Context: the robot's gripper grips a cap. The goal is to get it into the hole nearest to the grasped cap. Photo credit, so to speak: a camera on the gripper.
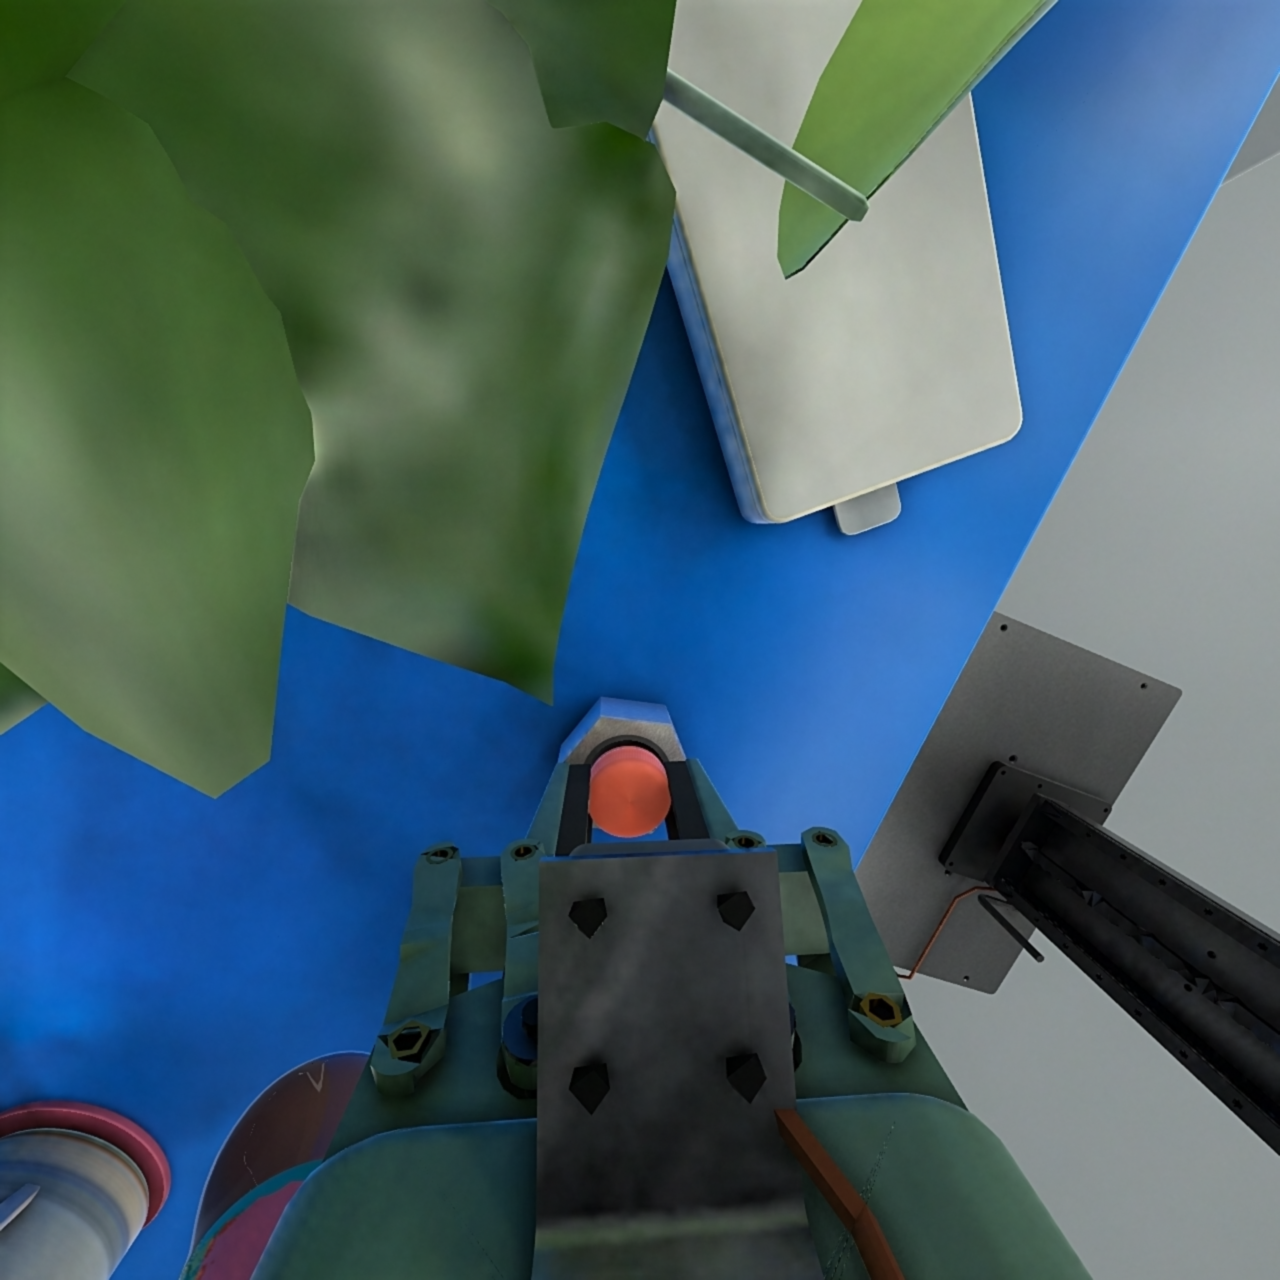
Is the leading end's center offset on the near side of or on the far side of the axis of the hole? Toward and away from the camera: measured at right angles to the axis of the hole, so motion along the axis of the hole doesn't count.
near side
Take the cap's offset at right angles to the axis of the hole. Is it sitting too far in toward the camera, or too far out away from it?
Too far in toward the camera
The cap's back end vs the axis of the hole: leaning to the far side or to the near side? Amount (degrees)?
1° to the near side
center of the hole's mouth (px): (626, 777)
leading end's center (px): (627, 780)
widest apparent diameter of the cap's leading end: 78 px
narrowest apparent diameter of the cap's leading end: 71 px
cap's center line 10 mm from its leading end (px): (628, 794)
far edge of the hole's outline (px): (629, 812)
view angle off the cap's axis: 27°
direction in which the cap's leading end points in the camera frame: [-0.08, -0.20, 0.98]
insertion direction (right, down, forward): [-0.06, -0.22, 0.97]
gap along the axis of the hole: 11.3 mm
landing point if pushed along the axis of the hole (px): (626, 766)
